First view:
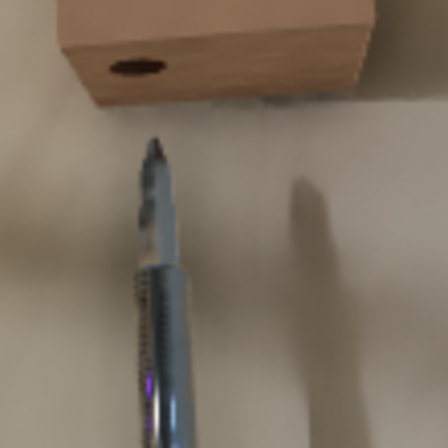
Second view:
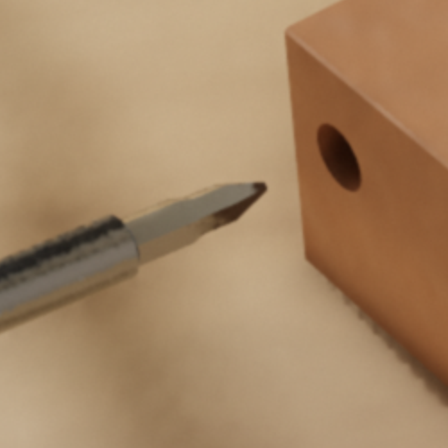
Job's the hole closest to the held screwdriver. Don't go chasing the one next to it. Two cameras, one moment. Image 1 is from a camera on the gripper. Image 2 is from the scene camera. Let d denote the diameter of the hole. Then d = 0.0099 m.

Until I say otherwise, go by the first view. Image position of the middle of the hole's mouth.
(137, 67)

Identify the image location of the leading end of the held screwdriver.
(154, 138)

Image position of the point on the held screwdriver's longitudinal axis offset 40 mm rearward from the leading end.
(166, 387)

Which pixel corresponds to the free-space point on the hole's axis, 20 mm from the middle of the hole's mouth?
(144, 184)

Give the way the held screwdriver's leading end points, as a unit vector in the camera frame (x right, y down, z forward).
[-0.06, -0.97, 0.25]

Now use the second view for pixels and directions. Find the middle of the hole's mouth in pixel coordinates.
(339, 157)

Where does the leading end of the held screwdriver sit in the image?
(264, 186)

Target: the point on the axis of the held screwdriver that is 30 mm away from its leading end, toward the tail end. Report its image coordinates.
(68, 268)

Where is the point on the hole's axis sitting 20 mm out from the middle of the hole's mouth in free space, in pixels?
(213, 222)

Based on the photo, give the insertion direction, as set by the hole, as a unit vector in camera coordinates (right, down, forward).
[0.81, -0.42, 0.41]

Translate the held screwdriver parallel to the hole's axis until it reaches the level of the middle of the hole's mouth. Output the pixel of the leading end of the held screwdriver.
(348, 142)

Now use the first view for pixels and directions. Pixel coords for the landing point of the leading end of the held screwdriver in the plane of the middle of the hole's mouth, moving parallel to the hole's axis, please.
(149, 59)

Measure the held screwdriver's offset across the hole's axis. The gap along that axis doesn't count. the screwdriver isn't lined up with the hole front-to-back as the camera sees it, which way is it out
forward, toward the camera

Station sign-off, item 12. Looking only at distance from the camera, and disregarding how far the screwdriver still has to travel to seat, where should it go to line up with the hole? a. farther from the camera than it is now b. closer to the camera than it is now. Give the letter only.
a

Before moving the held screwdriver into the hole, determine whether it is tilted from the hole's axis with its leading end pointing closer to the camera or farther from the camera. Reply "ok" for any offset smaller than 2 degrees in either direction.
farther

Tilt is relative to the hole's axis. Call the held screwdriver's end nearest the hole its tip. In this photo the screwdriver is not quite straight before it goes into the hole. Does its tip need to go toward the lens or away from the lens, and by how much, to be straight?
Toward the lens, 5.3°

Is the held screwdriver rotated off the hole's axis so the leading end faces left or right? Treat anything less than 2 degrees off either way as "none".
none

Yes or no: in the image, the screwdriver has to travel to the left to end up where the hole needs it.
Yes

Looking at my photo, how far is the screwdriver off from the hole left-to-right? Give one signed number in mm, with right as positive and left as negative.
+2 mm

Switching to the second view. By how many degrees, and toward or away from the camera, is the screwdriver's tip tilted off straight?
3.5 degrees, away from the camera.

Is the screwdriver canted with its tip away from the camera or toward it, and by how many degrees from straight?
Tip away from the camera, 3.5°
